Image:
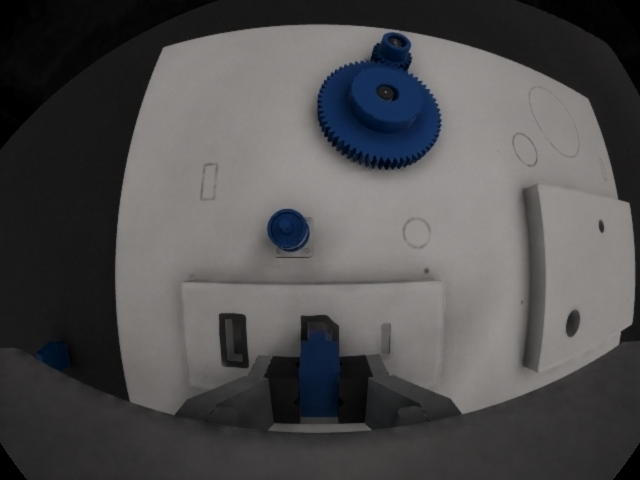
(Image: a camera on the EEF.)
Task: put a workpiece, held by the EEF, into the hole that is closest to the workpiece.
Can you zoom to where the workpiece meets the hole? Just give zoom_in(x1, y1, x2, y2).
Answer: zoom_in(260, 300, 380, 420)
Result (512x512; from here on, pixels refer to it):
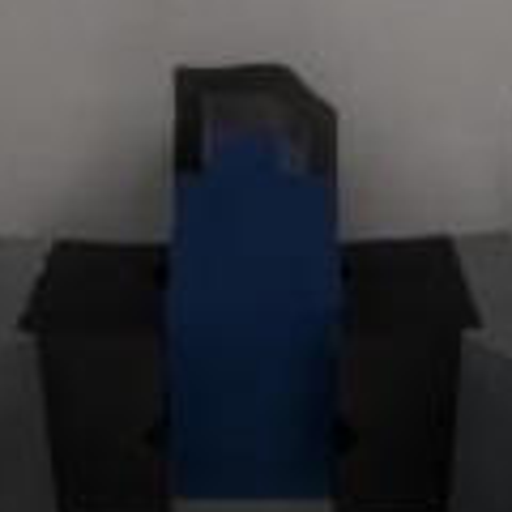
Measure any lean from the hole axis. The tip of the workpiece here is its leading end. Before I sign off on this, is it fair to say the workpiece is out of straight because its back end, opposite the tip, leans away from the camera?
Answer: Yes
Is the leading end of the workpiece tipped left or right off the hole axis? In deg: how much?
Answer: right, 1°
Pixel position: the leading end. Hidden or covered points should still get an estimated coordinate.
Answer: [253, 203]
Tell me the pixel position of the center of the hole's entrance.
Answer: [255, 185]
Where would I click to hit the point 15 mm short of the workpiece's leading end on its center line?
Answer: [253, 310]
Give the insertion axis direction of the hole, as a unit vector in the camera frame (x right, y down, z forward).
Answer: [-0.01, 0.10, 0.99]
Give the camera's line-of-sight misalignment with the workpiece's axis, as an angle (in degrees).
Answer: 36°
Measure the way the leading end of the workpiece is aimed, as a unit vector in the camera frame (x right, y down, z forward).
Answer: [0.00, -0.22, 0.98]
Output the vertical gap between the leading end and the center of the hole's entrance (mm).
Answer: 5.6 mm
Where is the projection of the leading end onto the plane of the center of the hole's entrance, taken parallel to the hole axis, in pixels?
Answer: [253, 186]
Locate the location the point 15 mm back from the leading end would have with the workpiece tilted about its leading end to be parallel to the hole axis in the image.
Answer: [254, 259]
